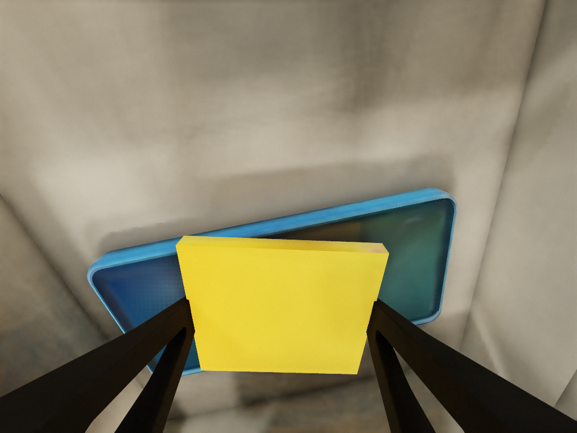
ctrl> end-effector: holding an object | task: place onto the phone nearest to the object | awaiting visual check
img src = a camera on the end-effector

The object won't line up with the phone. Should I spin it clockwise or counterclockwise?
Spin it 11° counterclockwise.
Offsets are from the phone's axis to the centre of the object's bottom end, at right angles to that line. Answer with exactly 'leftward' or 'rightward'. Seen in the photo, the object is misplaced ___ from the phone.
leftward
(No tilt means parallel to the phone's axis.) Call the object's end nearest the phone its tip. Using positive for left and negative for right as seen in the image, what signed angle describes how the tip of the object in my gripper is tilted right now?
-7°
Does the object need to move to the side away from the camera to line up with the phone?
Yes
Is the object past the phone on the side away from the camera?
No
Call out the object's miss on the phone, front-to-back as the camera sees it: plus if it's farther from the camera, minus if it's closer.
-2 mm
